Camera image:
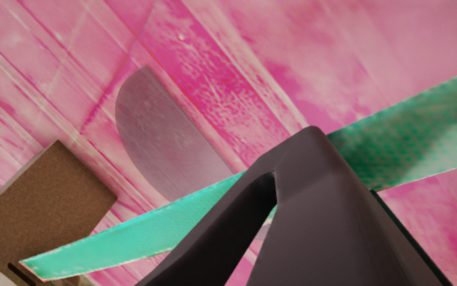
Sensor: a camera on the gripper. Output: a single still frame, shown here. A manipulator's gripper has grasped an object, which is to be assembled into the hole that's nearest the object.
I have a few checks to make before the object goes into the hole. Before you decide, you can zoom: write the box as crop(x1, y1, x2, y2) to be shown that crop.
crop(0, 186, 100, 286)
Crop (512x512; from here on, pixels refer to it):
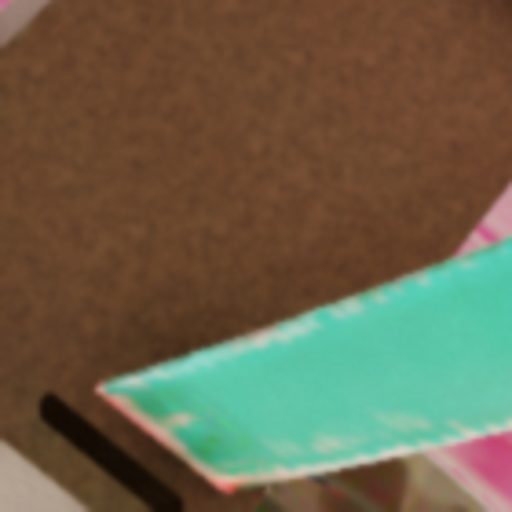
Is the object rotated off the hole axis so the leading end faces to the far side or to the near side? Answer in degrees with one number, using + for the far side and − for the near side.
1
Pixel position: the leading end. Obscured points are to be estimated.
x=163, y=438
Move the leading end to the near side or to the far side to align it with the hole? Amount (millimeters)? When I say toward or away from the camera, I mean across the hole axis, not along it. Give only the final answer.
3.7 mm to the near side
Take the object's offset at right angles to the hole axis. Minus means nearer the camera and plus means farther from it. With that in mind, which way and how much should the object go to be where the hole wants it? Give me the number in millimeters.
-3.7 mm
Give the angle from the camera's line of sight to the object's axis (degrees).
18
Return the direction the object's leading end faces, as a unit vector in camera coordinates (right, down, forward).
[-0.63, 0.32, 0.71]
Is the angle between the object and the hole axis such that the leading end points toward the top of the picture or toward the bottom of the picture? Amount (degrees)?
4 degrees down
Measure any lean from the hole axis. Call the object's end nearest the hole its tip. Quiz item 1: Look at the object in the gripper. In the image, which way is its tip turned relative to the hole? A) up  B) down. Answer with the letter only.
B
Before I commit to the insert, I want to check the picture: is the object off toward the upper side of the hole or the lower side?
It's off toward the upper side in the picture.
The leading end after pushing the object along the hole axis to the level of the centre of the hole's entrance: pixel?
x=153, y=440
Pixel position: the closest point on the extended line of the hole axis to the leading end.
x=122, y=458
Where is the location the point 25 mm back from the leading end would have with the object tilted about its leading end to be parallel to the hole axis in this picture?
x=270, y=418
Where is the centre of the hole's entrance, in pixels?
x=112, y=459
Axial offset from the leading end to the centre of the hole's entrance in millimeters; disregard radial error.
2.5 mm
